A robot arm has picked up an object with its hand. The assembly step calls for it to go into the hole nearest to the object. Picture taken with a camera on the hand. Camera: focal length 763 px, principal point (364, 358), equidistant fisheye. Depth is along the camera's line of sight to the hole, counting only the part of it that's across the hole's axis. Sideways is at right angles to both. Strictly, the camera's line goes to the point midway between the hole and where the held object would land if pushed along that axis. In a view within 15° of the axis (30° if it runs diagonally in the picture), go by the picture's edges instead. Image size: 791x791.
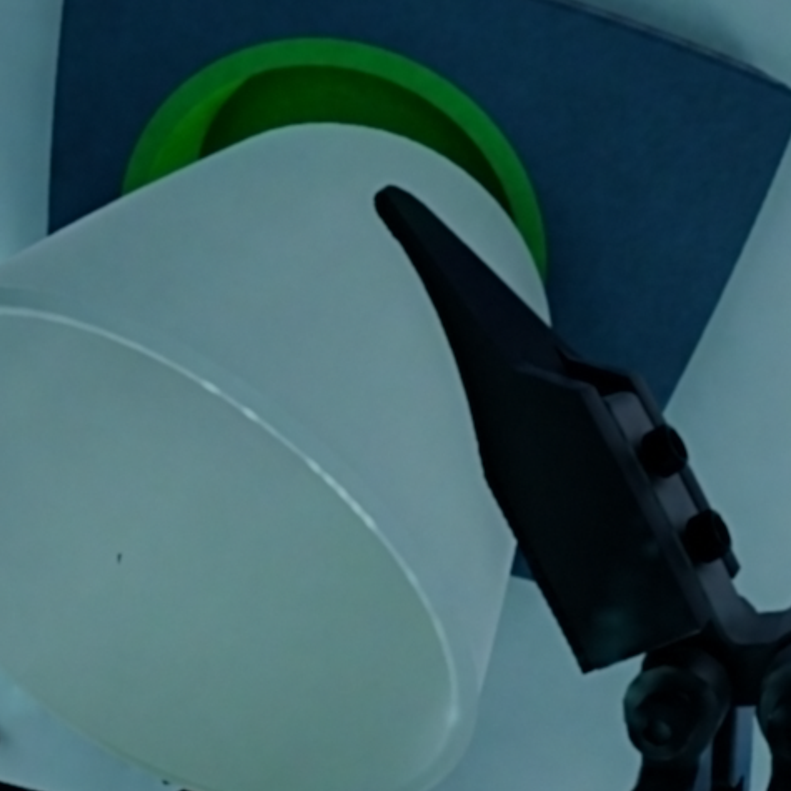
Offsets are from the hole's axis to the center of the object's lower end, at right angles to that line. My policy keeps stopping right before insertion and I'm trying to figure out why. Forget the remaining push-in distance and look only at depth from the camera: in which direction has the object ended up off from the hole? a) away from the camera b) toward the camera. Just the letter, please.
a
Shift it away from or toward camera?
Toward
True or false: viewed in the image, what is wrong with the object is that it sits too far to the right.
True
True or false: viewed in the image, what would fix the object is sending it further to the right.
False
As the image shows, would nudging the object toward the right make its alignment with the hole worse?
Yes
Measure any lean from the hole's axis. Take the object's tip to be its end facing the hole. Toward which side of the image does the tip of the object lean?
Right
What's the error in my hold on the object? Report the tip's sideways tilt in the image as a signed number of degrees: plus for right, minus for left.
6°
